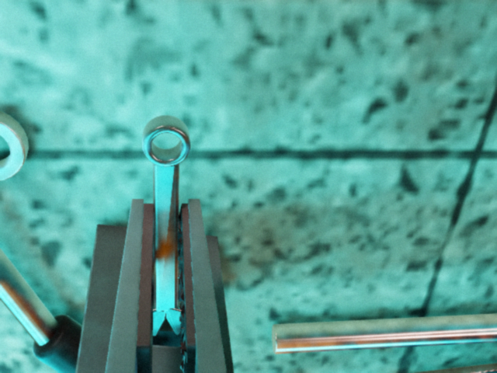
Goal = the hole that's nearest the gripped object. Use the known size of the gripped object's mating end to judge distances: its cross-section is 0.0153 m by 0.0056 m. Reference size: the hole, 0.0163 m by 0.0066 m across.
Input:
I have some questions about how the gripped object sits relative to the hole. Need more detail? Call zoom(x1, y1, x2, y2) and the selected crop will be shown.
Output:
zoom(110, 183, 300, 373)
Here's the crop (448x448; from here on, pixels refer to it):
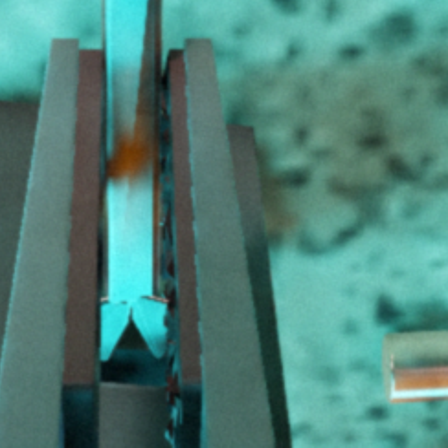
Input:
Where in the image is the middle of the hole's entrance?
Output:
(151, 367)
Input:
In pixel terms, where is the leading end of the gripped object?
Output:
(131, 349)
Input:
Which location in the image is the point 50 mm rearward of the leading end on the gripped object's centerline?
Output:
(131, 67)
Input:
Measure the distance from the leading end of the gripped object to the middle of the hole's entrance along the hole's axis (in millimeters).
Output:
1.7 mm
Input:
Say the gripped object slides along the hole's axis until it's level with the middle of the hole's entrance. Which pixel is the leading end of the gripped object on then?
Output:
(129, 357)
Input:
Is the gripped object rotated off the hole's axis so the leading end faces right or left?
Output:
Right
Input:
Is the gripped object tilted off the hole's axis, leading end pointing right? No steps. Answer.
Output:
Yes
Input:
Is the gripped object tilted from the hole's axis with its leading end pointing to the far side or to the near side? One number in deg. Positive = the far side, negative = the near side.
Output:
-0.1
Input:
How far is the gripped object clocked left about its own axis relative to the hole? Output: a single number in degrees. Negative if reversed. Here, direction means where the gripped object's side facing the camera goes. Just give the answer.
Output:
-1.1
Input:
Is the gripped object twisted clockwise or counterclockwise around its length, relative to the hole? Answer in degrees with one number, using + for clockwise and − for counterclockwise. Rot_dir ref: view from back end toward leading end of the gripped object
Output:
-1.1
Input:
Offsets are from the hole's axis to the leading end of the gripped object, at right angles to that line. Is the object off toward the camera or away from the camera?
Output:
away from the camera
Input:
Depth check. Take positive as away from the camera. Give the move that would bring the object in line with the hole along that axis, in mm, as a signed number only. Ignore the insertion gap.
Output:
-1.1
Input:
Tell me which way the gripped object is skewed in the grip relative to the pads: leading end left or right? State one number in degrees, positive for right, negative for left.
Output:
0.1
